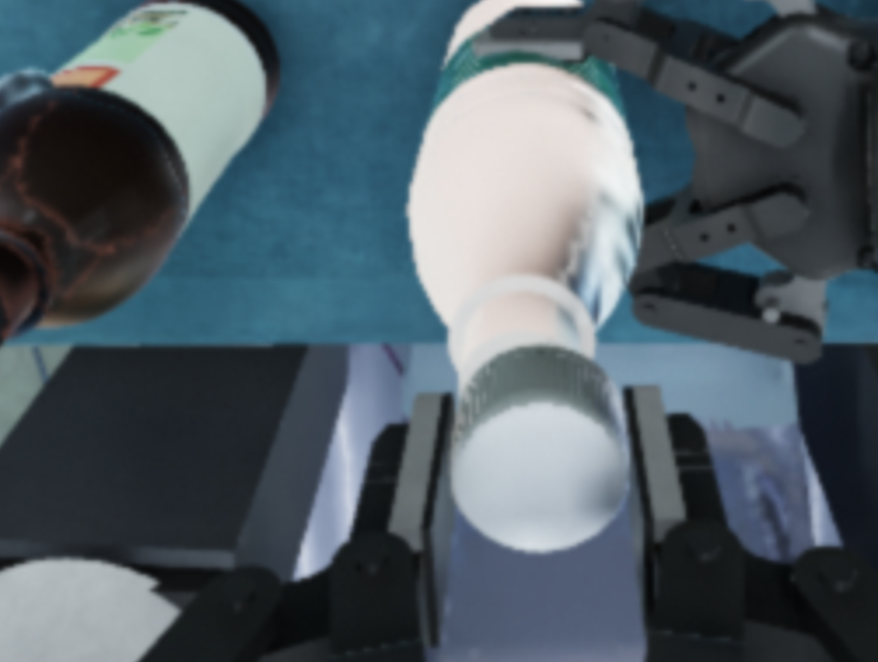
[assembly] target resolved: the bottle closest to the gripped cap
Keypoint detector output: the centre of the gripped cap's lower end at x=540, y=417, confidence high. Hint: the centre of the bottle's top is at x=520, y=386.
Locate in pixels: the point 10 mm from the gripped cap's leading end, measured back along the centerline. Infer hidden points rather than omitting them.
x=540, y=451

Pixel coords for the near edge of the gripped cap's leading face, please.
x=540, y=342

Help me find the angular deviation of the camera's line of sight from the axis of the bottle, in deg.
35

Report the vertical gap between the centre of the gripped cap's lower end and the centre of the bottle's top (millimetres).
10.6

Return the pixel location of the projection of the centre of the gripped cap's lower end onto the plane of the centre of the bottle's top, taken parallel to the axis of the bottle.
x=539, y=384

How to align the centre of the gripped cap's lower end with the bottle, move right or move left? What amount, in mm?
3.9 mm left

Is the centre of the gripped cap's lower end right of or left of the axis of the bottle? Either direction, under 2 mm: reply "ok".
Right

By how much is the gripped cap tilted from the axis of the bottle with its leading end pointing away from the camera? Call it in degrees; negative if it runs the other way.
1

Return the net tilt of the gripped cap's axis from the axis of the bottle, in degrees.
1
